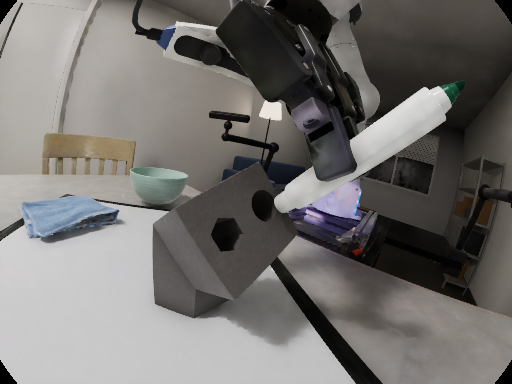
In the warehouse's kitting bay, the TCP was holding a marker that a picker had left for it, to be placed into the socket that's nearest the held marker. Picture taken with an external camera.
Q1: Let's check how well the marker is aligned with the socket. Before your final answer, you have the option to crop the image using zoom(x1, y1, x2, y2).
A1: zoom(230, 150, 340, 260)
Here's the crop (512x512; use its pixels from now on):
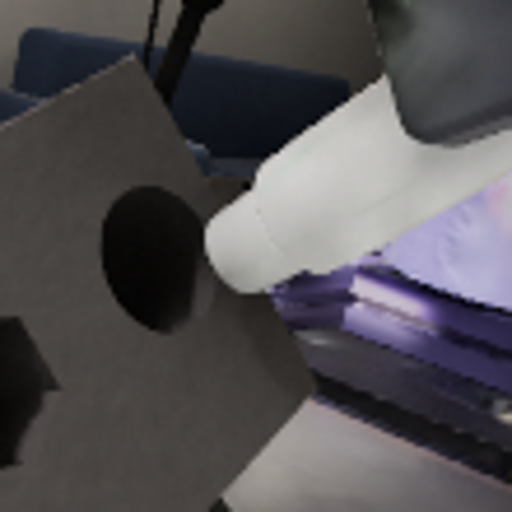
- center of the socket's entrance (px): (161, 258)
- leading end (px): (236, 254)
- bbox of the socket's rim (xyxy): [100, 186, 216, 333]
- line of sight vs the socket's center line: 43.1 degrees
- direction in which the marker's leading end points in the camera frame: [-0.57, 0.44, 0.69]
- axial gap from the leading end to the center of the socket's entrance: 4 mm
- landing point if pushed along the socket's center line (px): (219, 260)

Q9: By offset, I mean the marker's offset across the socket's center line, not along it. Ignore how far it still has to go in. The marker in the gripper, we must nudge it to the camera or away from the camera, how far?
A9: To the camera, 11 mm.

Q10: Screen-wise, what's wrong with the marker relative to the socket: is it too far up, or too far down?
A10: It's too far down on the screen.

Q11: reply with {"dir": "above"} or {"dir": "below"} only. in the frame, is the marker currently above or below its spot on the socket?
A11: {"dir": "below"}

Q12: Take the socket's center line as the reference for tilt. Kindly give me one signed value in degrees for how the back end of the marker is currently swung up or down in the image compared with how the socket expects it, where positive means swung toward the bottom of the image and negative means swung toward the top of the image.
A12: -10.1°
